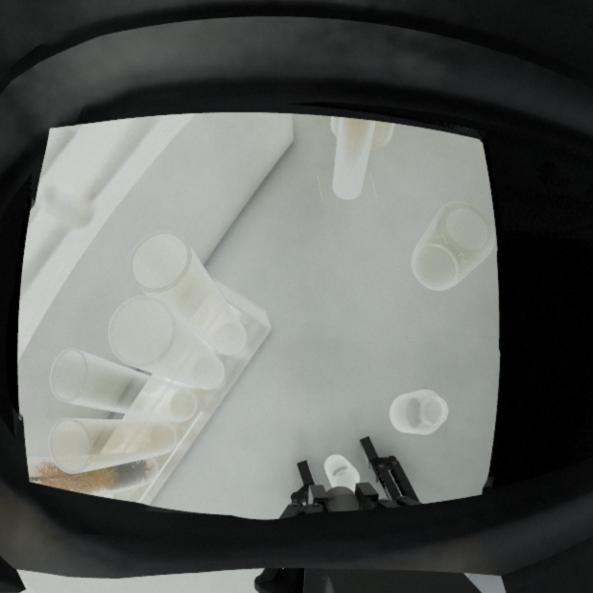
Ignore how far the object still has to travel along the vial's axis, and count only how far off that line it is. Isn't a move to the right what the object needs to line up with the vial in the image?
Yes
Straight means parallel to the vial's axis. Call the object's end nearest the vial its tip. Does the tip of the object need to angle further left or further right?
Further right
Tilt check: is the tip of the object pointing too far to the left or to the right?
left
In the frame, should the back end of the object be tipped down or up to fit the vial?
up
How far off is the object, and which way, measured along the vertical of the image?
5.6 mm toward the bottom
